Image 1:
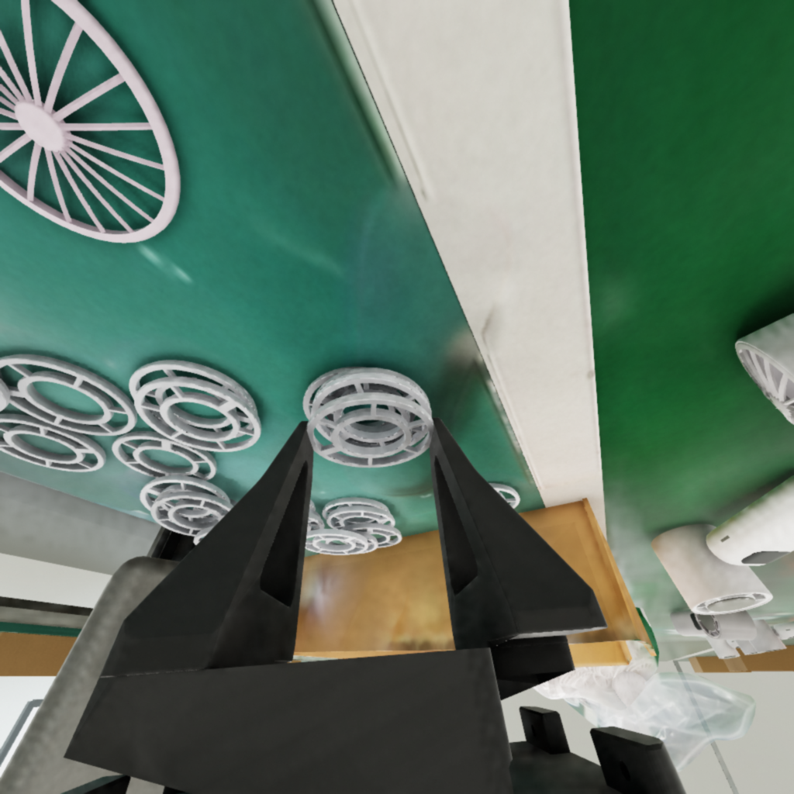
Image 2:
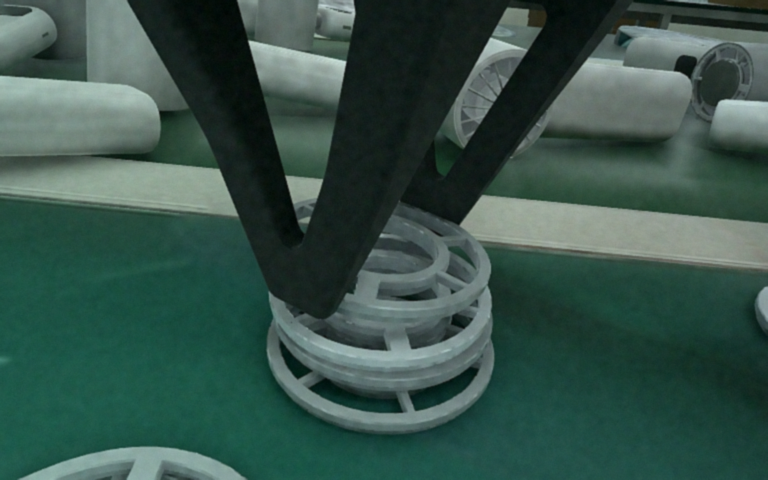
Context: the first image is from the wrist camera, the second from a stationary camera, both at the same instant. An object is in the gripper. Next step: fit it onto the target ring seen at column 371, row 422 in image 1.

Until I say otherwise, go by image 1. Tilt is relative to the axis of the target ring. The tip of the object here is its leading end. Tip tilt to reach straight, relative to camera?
3° away from the camera.
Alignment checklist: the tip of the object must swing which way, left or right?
right
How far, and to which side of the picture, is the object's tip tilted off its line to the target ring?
4° to the left
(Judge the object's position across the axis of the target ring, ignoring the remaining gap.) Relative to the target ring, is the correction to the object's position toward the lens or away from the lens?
Away from the lens
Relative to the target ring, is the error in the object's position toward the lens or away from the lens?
Toward the lens
